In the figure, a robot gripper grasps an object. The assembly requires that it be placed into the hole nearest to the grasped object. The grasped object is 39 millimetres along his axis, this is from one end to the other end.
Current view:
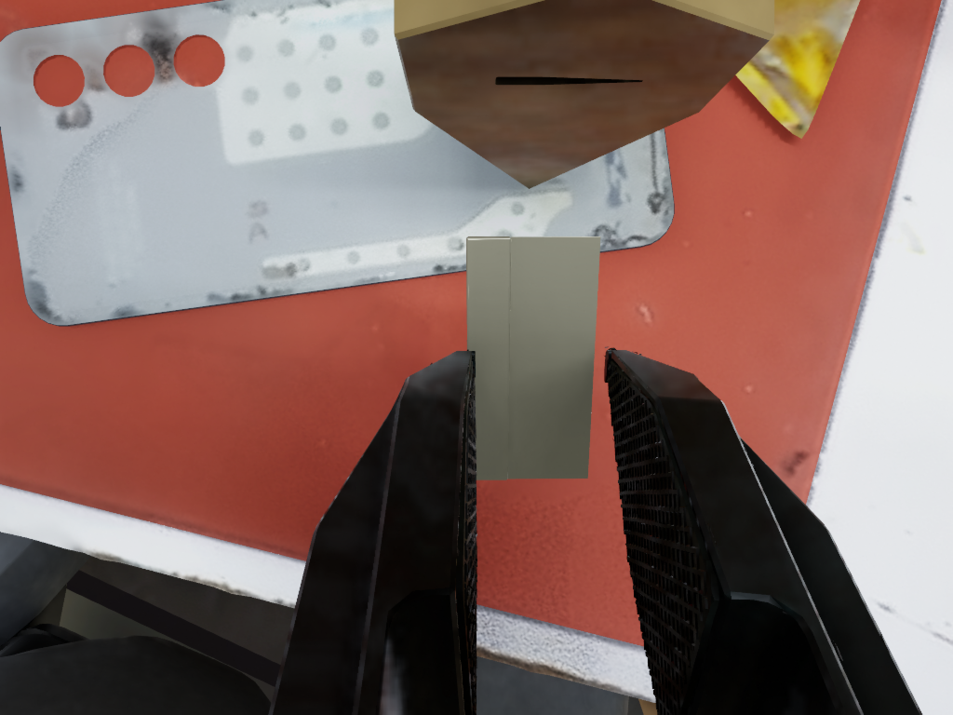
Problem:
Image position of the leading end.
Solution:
[533, 236]
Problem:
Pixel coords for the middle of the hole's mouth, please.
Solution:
[568, 81]
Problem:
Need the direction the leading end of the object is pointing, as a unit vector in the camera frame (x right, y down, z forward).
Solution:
[0.00, -0.95, -0.31]
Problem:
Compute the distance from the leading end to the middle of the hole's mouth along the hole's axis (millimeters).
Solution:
22.2 mm
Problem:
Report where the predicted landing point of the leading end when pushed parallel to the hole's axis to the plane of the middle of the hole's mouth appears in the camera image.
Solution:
[533, 82]
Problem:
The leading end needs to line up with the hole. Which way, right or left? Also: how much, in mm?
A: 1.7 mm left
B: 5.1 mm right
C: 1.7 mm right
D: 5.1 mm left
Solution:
B
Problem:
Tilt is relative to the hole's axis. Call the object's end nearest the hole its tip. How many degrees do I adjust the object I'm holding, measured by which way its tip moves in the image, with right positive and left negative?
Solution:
-2°
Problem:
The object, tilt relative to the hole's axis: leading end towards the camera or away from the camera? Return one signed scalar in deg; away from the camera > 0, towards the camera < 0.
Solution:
-16
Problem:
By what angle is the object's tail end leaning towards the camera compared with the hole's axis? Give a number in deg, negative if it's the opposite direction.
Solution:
-16
